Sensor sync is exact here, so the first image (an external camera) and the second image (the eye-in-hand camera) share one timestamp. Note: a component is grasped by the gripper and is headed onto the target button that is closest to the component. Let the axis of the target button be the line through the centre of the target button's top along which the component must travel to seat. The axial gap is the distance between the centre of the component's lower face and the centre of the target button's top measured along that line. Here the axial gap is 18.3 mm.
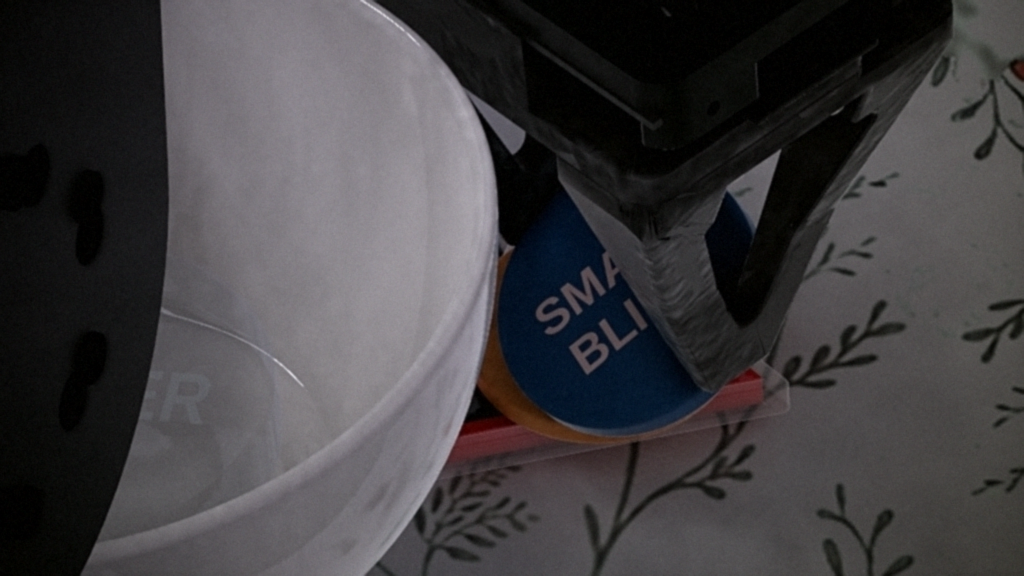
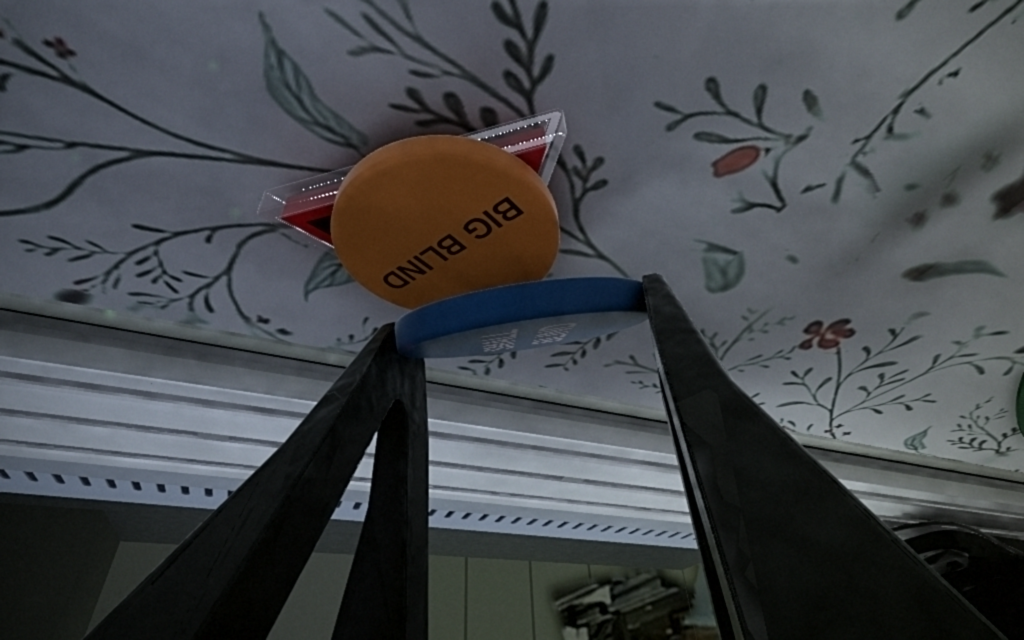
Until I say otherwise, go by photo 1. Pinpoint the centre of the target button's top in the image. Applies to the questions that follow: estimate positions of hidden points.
(602, 318)

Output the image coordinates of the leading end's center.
(637, 302)

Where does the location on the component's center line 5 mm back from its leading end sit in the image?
(625, 292)

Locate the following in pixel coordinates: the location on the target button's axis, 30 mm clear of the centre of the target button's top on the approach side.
(590, 201)

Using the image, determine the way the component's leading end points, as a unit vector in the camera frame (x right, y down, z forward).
[0.45, 0.35, 0.82]

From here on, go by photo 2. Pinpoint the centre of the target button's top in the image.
(447, 247)

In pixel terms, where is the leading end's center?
(521, 309)

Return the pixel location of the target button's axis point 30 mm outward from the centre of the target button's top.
(442, 365)

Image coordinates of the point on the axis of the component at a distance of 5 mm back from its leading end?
(525, 334)

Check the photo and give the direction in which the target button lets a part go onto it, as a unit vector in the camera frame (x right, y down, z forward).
[-0.04, -0.80, 0.60]

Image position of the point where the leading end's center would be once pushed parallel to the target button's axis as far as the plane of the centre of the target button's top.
(517, 242)

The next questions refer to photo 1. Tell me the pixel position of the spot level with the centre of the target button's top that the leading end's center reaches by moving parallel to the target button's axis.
(643, 373)

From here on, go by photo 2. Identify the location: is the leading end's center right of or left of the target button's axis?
Right

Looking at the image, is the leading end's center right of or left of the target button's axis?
Right

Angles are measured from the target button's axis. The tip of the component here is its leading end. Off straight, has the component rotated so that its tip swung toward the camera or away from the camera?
Toward the camera

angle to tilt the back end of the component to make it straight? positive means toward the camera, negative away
+28°

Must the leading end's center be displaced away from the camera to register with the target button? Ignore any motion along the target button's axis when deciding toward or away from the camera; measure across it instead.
Yes

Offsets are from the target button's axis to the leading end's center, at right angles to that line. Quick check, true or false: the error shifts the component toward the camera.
True

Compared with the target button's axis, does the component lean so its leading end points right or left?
Left

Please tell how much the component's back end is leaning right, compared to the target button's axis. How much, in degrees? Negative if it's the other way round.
7

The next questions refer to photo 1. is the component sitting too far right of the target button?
yes
